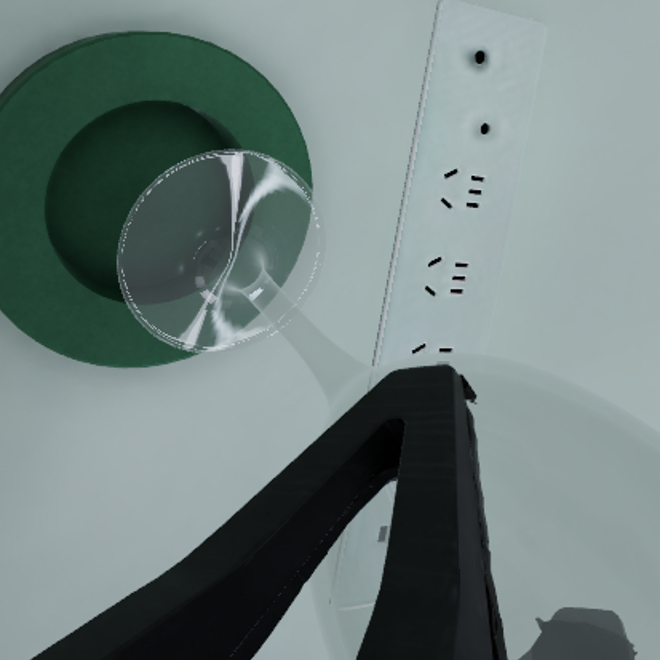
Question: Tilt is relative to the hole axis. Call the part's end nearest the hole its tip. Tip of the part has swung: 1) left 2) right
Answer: 2
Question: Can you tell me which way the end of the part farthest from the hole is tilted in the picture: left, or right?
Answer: Left
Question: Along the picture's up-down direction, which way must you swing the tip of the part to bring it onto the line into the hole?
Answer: Downward
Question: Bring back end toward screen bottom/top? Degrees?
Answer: Toward screen top, 3°
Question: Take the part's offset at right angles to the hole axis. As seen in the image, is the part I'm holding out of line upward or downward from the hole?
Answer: downward
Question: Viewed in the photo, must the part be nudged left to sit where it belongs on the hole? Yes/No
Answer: Yes
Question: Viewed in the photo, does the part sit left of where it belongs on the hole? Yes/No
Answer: No
